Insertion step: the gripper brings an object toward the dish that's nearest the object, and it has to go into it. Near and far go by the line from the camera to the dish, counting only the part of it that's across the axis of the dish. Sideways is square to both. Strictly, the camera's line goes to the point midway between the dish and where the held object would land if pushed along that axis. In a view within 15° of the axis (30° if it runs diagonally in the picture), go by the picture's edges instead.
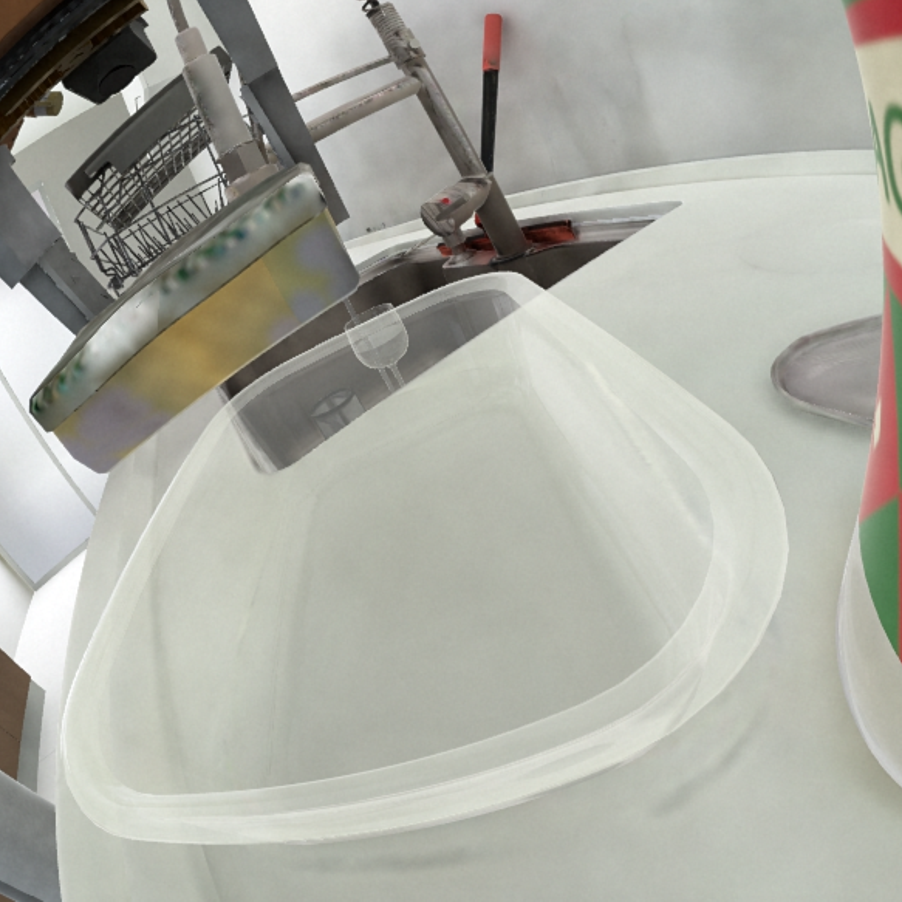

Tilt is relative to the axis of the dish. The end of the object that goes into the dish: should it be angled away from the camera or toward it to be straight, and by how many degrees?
Toward the camera, 8°
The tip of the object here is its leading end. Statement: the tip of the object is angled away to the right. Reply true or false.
true
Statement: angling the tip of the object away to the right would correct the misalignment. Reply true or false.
false
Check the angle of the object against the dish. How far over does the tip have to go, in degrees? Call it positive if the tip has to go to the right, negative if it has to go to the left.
-7°
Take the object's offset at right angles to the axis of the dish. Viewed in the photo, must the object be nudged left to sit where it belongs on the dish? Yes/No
No
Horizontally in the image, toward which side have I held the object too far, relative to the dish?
The left.
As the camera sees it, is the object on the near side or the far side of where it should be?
the far side
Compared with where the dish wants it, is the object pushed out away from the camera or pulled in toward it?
Pushed out
